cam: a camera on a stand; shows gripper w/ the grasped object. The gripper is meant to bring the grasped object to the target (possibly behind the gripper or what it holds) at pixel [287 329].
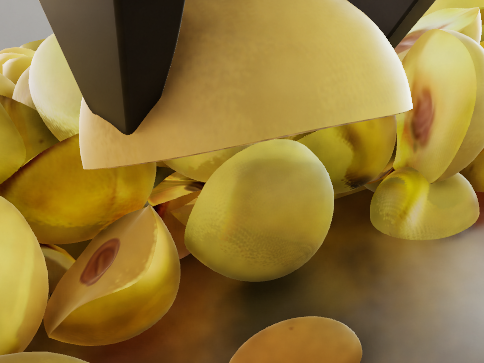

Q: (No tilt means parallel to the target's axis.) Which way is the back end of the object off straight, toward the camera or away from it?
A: Away from the camera, by 4.7°.
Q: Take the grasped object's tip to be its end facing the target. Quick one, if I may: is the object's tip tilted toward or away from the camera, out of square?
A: Toward
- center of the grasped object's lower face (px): [258, 137]
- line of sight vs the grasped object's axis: 88.1°
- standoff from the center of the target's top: 52.8 mm
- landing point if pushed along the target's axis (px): [295, 328]
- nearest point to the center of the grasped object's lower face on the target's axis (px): [247, 138]
